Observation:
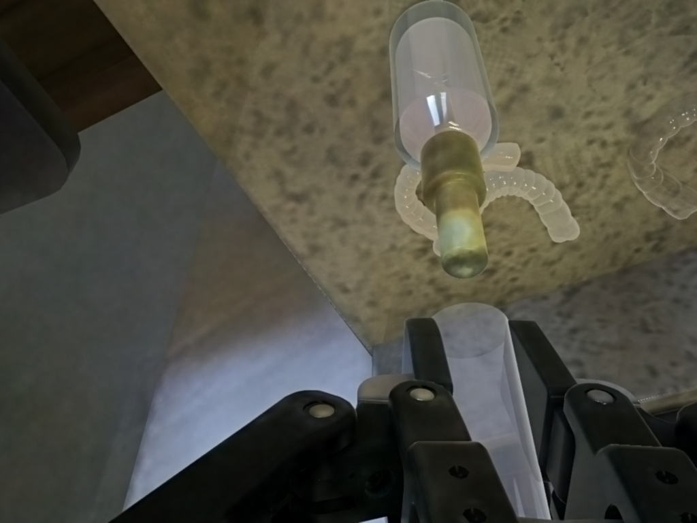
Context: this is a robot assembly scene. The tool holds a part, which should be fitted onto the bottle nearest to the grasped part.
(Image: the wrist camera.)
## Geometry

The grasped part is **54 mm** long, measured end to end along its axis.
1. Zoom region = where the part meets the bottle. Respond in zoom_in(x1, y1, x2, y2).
zoom_in(330, 220, 610, 500)
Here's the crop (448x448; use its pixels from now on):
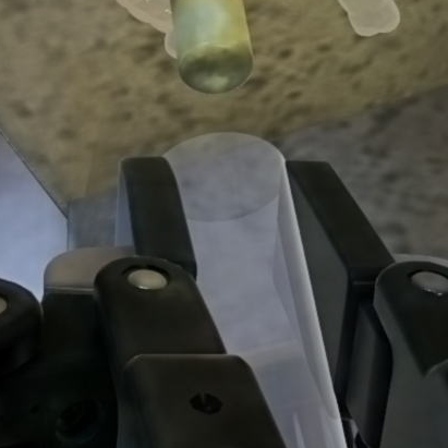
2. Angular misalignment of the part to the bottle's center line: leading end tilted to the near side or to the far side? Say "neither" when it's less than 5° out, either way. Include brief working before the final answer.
Leading end at [218, 178]
30 mm back along its center line: [245, 344]
If it were straight, that would be at [240, 347]
The difference has a component of 1.7 px to the near side
At about 4.02 px/mm, that's 1.7 / 4.02 = 0.4 mm
Its back end leans asin(0.4 / 30) = 1° that way, so its leading end points to the far side
Answer: neither
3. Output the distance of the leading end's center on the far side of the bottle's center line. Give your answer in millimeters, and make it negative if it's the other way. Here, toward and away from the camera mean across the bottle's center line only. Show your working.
Leading end at [218, 178], bottle at [216, 71]
Gap along the axis ≈ 14.7 mm
Pushed straight on, it lands at [209, 111]
Its miss has a component of 38.7 px to the far side
Scale that way ≈ 4.32 px/mm
Offset = 38.7 / 4.32 = 9.0 mm
Answer: 9.0
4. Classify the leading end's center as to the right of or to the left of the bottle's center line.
left
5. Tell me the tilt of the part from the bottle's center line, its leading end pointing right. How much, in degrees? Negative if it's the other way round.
-1
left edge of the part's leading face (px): [150, 187]
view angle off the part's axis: 49°
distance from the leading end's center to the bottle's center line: 9.2 mm
